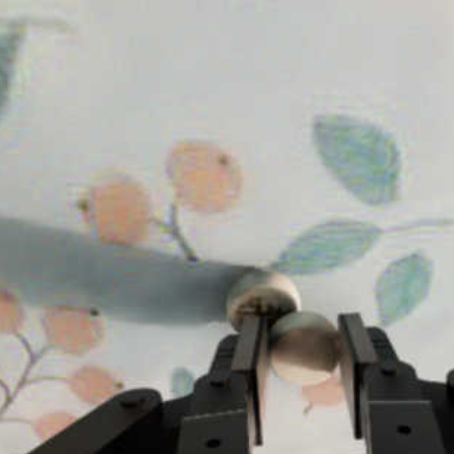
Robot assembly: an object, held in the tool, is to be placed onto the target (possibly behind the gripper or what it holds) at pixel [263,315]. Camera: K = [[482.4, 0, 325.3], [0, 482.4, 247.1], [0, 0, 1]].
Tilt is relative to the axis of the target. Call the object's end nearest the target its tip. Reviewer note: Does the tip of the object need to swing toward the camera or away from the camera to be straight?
The tip needs to swing 6° toward the camera.

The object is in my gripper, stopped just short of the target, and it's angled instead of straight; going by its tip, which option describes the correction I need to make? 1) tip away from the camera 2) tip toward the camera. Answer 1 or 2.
2

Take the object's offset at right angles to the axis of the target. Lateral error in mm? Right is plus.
13.5 mm

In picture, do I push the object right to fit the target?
No

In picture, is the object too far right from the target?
Yes

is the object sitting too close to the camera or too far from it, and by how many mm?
too far from the camera, 8.6 mm
